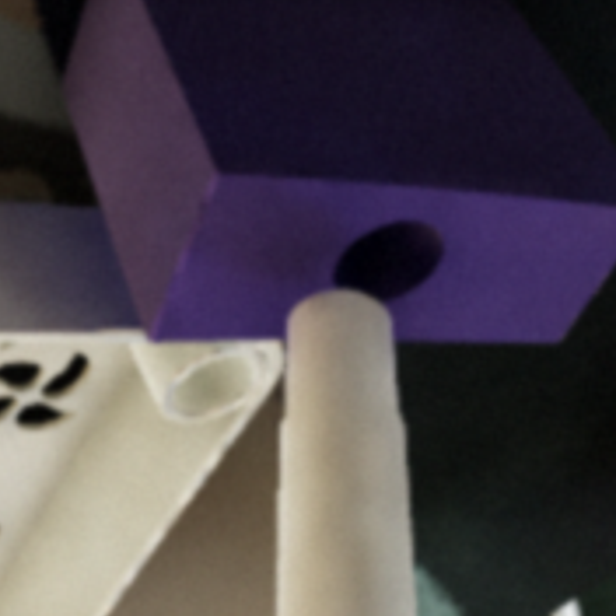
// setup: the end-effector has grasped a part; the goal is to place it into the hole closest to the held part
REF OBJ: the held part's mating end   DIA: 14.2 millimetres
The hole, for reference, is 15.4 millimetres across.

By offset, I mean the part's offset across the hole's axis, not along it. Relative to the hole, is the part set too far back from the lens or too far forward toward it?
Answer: Too far forward toward the lens, 6.4 mm.
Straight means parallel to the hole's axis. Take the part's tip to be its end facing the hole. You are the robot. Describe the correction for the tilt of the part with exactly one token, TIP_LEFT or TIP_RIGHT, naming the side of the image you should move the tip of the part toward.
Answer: TIP_LEFT
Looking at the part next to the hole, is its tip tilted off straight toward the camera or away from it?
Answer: Its tip is tilted off away from the camera.
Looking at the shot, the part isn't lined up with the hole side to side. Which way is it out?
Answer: Left
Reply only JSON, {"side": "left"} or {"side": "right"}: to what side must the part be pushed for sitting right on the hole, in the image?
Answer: {"side": "right"}
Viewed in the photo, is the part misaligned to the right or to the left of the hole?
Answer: Left
